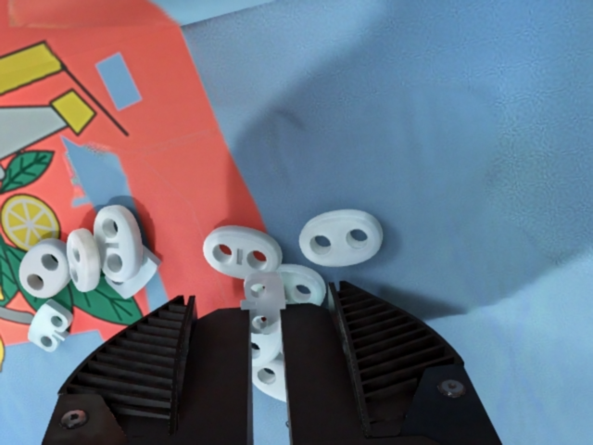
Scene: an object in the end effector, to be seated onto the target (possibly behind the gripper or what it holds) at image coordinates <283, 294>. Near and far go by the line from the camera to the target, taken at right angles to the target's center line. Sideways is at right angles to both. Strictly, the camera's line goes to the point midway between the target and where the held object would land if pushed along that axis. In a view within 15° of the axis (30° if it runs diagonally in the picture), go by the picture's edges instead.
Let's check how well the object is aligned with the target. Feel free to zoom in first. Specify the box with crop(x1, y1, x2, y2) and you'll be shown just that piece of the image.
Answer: crop(180, 190, 370, 380)
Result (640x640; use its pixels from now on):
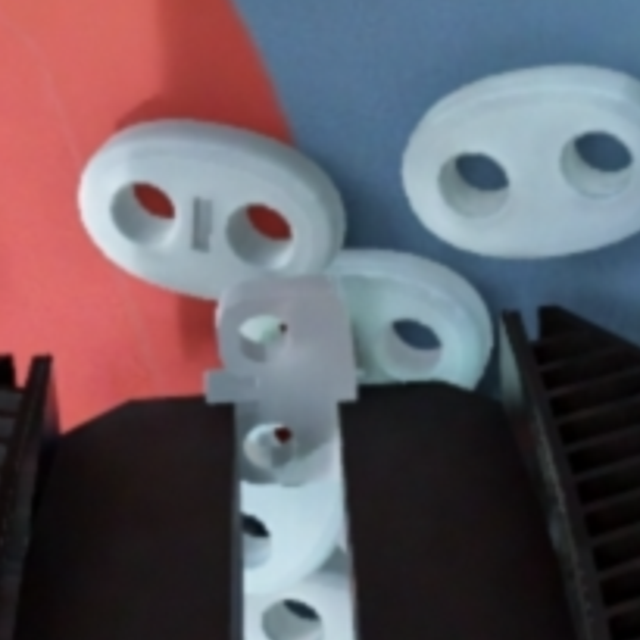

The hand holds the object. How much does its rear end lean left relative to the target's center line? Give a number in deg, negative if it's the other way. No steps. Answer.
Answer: -17

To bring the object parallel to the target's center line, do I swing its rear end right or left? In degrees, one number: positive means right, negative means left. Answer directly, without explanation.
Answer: -17

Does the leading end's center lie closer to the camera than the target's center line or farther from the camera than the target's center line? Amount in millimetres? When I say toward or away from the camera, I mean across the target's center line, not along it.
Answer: 2 mm farther

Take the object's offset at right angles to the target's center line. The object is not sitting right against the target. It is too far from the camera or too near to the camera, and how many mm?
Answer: Too far from the camera, by 2 mm.
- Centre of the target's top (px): [350, 350]
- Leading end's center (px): [280, 371]
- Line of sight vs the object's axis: 32 degrees
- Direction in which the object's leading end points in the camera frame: [-0.07, -0.42, 0.91]
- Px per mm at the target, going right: 11.9
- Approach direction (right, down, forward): [0.24, -0.39, 0.89]
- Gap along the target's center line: 5 mm
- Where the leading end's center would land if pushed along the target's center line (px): [295, 344]
